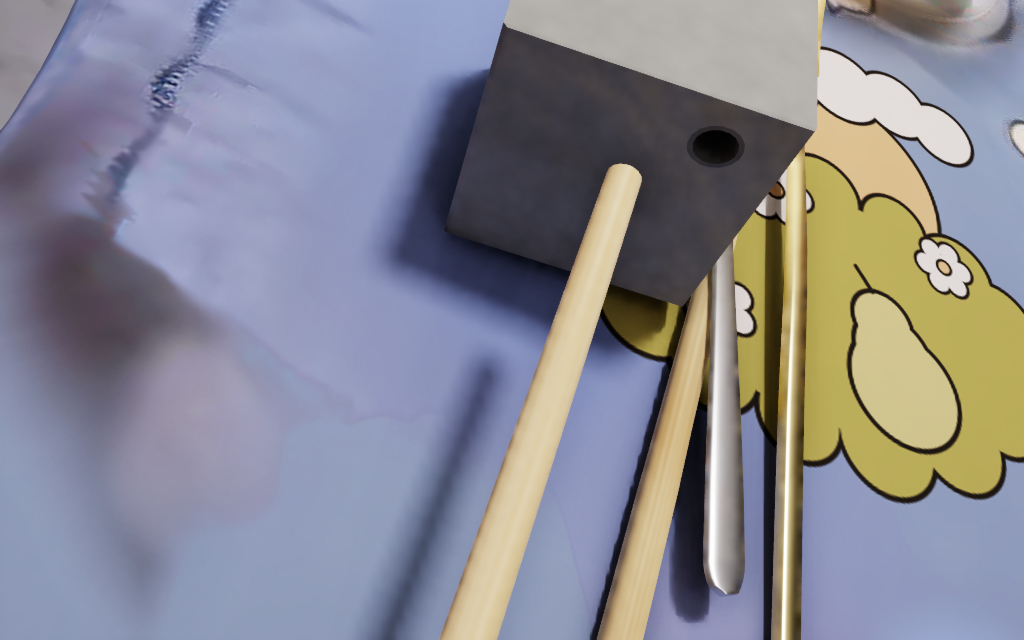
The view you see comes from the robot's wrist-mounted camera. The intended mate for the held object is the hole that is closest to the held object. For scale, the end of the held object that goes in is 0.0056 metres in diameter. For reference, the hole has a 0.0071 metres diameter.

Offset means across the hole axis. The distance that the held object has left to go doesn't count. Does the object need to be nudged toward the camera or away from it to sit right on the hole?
Away from it
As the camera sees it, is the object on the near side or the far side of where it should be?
the near side
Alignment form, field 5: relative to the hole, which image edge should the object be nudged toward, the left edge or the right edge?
Right edge
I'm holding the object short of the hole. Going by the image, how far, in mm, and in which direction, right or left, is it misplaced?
13.1 mm, left
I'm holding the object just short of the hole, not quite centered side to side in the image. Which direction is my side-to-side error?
Leftward.
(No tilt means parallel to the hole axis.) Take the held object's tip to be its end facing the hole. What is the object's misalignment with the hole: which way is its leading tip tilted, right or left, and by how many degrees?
Right, 6 degrees
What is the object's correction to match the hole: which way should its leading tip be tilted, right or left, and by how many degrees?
Left, 6 degrees
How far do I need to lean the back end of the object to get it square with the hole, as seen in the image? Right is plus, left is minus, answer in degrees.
6°
